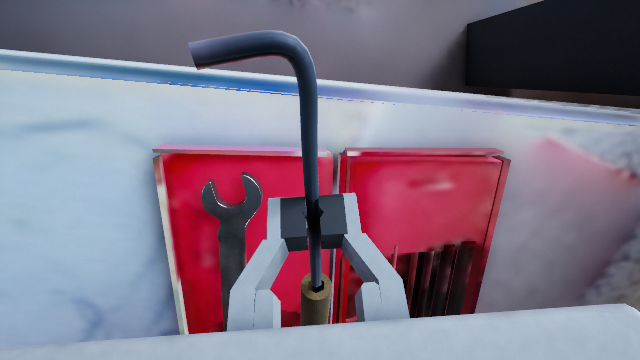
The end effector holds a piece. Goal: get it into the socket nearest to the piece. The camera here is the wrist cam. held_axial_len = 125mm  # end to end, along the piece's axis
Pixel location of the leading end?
(316, 282)
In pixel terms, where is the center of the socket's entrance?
(316, 285)
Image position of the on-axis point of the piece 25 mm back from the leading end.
(314, 254)
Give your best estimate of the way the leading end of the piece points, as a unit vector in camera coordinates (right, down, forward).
[0.02, 0.75, 0.66]
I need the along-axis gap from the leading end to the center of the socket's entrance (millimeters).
6.1 mm
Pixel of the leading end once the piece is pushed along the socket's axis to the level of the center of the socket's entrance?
(315, 288)
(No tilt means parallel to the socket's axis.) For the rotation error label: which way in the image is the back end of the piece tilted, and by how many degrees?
Left, 3.5°
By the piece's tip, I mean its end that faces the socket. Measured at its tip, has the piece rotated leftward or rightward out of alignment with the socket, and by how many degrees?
Rightward, 3.5°
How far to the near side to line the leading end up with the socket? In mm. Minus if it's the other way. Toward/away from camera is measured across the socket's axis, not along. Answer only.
-1.9
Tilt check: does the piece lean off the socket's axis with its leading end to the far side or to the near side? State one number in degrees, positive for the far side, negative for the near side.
1.9
